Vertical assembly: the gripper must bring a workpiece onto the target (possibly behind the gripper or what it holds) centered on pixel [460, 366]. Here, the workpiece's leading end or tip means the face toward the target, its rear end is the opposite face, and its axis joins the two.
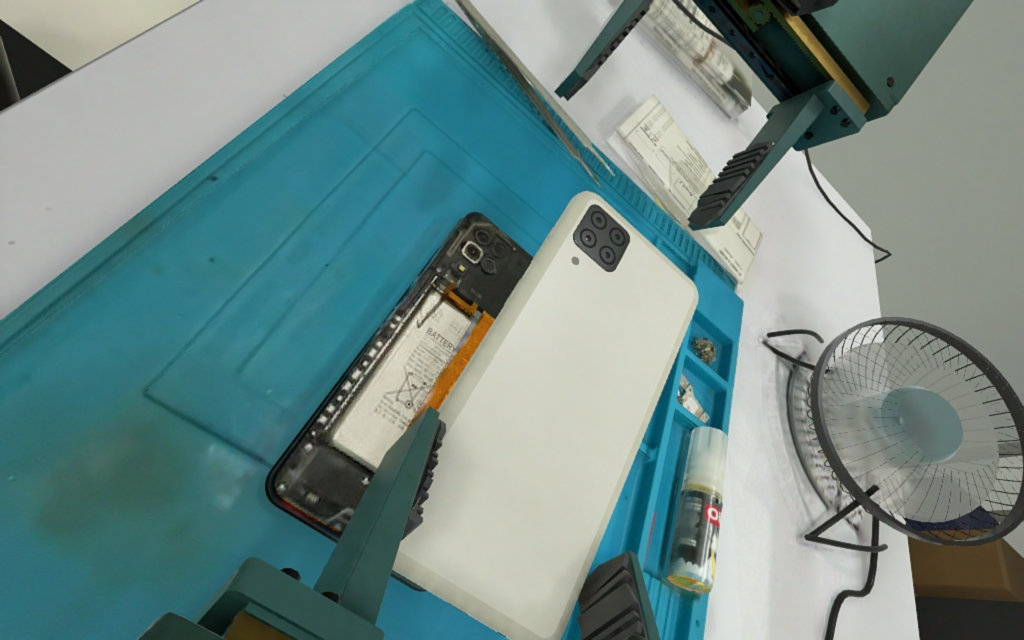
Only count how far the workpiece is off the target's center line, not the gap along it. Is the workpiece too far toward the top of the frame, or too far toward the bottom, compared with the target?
Too far toward the bottom
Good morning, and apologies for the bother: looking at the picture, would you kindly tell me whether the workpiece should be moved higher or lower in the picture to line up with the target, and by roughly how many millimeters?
Higher, by 27.9 mm
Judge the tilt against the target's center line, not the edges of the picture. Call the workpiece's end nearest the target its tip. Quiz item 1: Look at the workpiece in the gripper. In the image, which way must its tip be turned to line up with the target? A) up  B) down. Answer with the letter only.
B
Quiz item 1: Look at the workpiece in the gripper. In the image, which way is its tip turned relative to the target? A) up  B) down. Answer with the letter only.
A
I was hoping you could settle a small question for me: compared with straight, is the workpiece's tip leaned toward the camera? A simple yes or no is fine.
No
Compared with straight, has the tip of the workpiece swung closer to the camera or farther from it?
farther
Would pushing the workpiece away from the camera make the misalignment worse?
Yes
